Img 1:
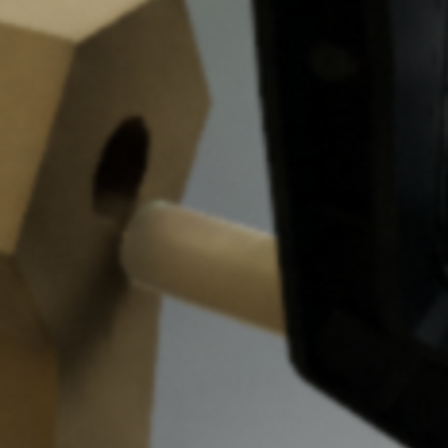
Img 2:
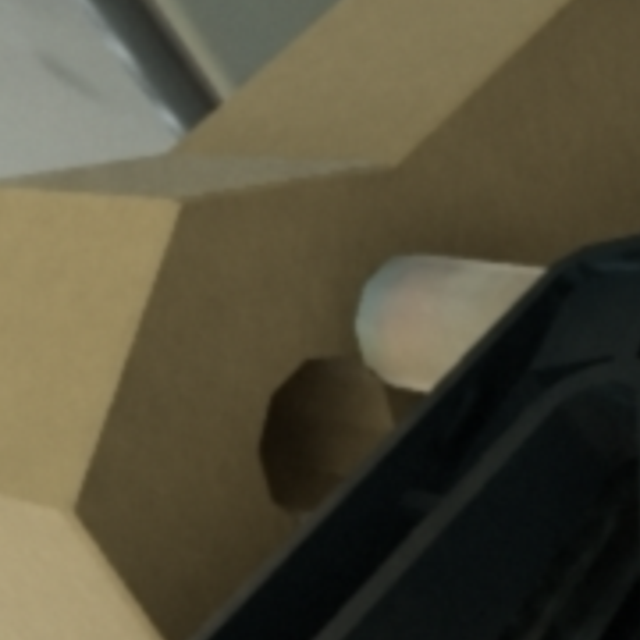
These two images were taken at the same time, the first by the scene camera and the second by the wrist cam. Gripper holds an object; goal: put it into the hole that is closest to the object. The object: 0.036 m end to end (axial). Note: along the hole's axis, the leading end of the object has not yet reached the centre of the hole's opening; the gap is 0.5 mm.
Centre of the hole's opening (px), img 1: (121, 170)
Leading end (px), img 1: (137, 239)
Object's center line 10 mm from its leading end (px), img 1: (251, 277)
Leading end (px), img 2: (398, 318)
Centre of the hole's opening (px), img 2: (328, 441)
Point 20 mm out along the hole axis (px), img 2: (594, 492)
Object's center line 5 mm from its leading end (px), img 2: (459, 327)
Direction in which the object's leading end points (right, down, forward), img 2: [-0.66, -0.06, 0.75]
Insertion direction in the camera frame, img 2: [-0.67, -0.04, 0.74]
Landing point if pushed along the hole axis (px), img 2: (392, 317)
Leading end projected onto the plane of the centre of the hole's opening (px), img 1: (131, 237)
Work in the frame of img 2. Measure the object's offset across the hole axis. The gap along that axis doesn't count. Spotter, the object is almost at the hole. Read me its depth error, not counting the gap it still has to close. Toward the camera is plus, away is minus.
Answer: -3.1 mm
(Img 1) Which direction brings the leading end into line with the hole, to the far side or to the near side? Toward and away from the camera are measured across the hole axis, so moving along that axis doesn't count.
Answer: Near side
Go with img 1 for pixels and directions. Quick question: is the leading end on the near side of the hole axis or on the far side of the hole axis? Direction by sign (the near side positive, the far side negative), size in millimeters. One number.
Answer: -6.0
